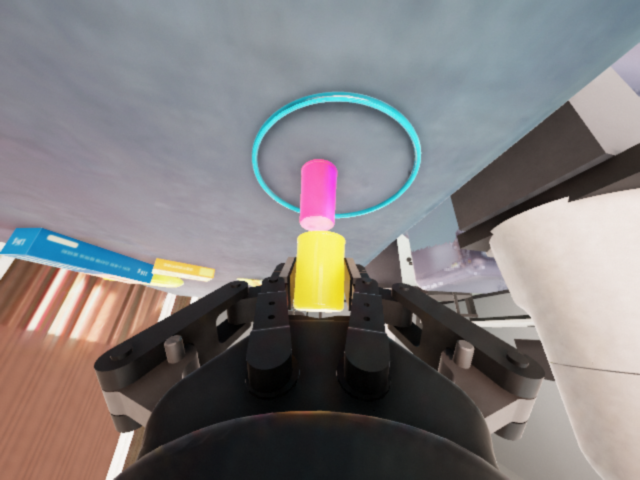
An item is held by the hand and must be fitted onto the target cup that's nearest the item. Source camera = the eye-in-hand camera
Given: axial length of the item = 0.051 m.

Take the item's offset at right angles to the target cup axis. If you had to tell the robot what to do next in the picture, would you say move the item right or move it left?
I'd say move it left.
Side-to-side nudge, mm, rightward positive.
-4 mm
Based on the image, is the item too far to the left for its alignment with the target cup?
No
